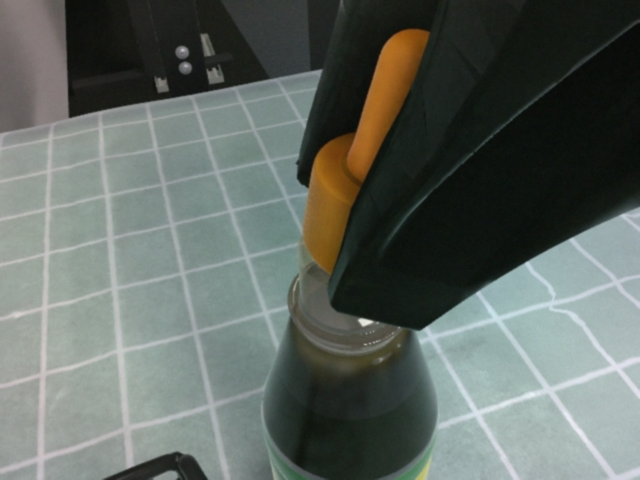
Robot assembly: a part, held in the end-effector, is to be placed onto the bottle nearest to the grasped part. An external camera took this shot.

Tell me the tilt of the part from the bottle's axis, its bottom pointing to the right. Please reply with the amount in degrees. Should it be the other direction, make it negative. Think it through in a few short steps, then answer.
Bottom at (375, 238)
30 mm back along its center line: (402, 113)
If it were straight, that would be at (381, 114)
The difference has a component of 21.9 px to the right
At about 5.65 px/mm, that's 21.9 / 5.65 = 3.9 mm
Its back end leans asin(3.9 / 30) = 7° that way, so its bottom points to the left
Final answer: -7
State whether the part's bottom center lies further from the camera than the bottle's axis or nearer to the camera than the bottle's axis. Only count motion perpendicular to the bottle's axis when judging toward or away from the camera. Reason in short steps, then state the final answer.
Bottom at (375, 238), bottle at (350, 288)
Gap along the axis ≈ 23.8 mm
Pushed straight on, it lands at (372, 311)
Its miss has a component of 21.9 px nearer to the camera
Scale that way ≈ 3.06 px/mm
Offset = 21.9 / 3.06 = 7.2 mm
Final answer: Nearer
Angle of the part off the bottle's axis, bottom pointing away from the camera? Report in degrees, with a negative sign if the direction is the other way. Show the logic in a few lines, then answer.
Bottom at (375, 238)
30 mm back along its center line: (402, 113)
If it were straight, that would be at (381, 114)
The difference has a component of 2.6 px further from the camera
At about 2.91 px/mm, that's 2.6 / 2.91 = 0.9 mm
Its back end leans asin(0.9 / 30) = 2° that way, so its bottom points nearer to the camera
Final answer: -2
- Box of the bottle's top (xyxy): [299, 252, 402, 329]
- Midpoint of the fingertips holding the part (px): (349, 239)
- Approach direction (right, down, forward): [0.03, 0.73, 0.68]
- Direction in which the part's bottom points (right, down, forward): [-0.10, 0.74, 0.66]
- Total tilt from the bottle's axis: 8°
